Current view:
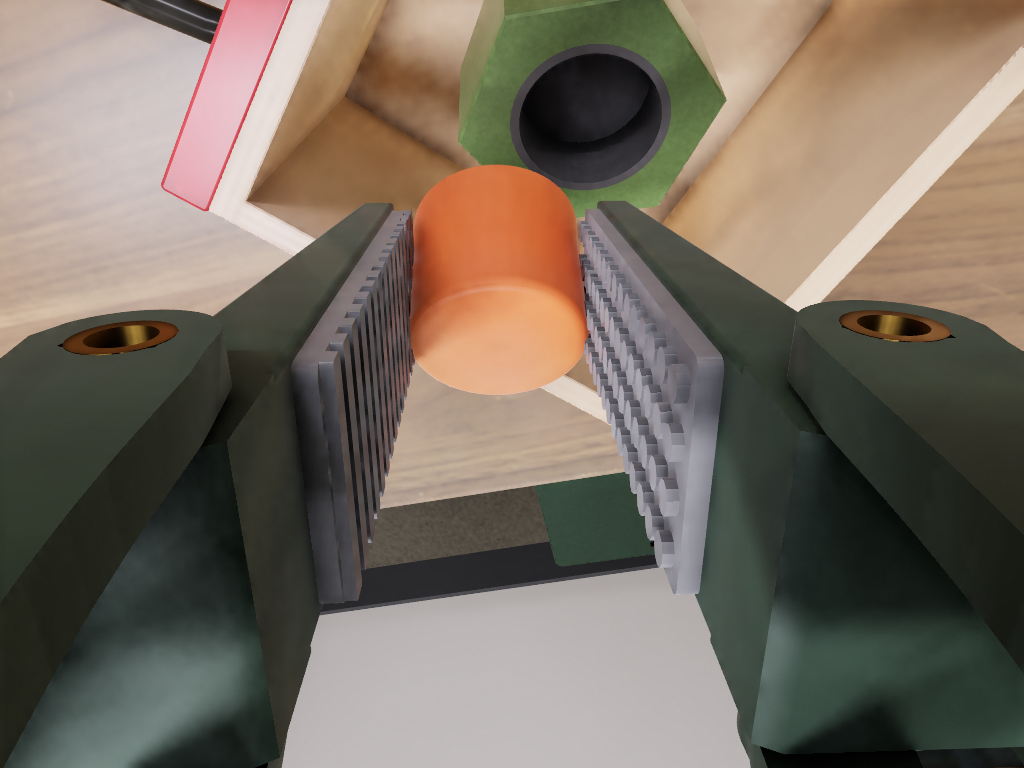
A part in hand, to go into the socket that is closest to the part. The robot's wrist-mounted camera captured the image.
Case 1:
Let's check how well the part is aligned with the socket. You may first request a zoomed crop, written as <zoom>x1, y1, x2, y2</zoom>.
<zoom>260, 0, 780, 520</zoom>
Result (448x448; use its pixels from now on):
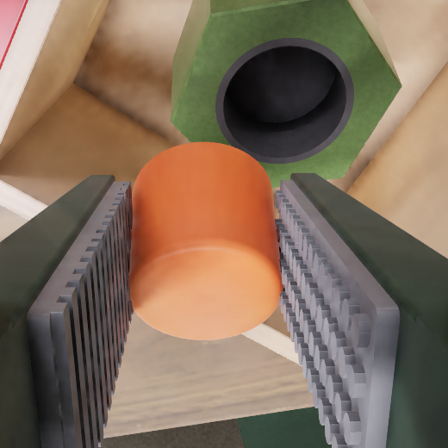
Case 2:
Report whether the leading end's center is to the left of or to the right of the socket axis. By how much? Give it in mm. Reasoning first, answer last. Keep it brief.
Leading end at [202, 198], socket at [284, 106]
Gap along the axis ≈ 32.3 mm
Pushed straight in, it lands at [201, 108]
Its miss has a component of 83.2 px left
Scale that way ≈ 4.38 px/mm
Offset = 83.2 / 4.38 = 19.0 mm
=> Left, 19.0 mm
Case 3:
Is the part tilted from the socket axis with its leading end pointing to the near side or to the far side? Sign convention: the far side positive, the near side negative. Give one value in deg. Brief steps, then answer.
If it were straight, the part would be seen about 39° from end-on
It's seen about 43° from end-on
Its rear end leans 43 - 39 = 4° to the far side, so its leading end points to the near side
=> -4
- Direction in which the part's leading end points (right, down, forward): [-0.03, -0.81, 0.58]
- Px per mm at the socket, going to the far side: 3.9
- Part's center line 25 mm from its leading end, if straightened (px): [204, 291]
